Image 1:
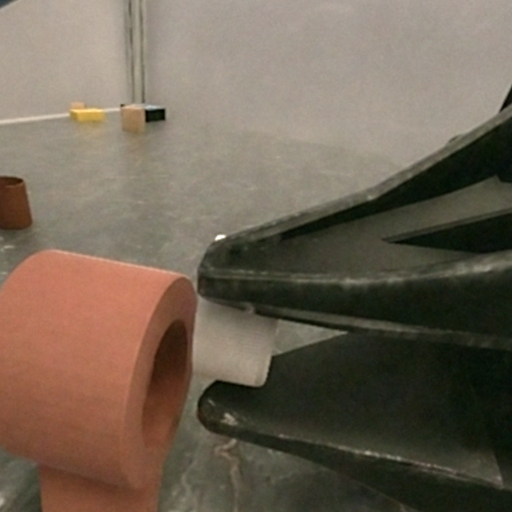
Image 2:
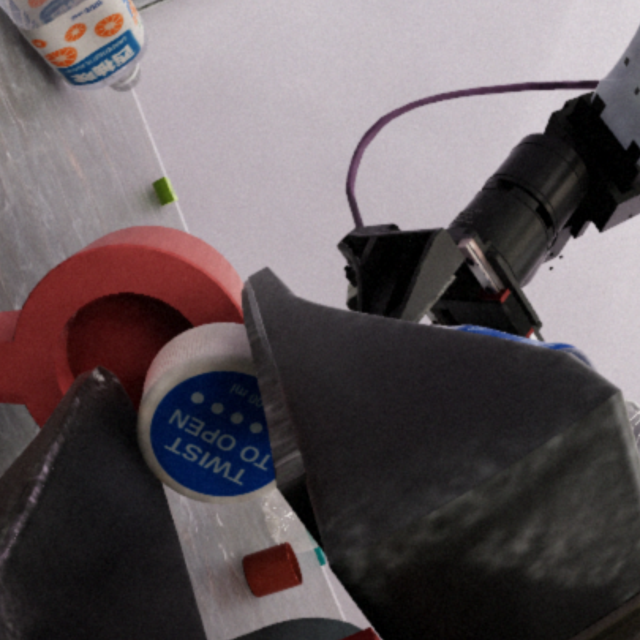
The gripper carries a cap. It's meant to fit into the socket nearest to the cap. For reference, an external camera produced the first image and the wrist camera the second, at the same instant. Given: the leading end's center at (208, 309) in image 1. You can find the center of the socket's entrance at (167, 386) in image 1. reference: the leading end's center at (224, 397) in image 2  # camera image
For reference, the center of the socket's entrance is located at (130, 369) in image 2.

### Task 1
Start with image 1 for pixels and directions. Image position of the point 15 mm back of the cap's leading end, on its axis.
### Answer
(274, 320)
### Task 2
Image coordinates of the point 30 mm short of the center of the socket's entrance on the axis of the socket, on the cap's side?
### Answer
(292, 415)
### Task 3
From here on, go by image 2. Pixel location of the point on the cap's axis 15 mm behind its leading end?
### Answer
(223, 435)
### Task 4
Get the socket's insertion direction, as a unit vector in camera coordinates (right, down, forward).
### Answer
[0.04, -0.10, 0.99]
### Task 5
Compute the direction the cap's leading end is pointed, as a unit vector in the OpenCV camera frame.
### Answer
[0.02, -0.16, 0.99]
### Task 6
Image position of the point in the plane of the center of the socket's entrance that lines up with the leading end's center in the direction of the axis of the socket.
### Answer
(224, 385)
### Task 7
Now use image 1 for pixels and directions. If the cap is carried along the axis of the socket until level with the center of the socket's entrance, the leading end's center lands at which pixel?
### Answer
(183, 304)
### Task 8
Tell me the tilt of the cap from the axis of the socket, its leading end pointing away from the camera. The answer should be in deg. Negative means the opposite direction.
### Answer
-3
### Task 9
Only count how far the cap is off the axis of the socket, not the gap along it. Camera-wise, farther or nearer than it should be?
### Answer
Nearer
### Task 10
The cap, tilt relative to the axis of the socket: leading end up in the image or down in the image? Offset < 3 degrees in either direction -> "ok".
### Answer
ok
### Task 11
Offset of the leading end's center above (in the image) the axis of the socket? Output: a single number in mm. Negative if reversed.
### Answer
19
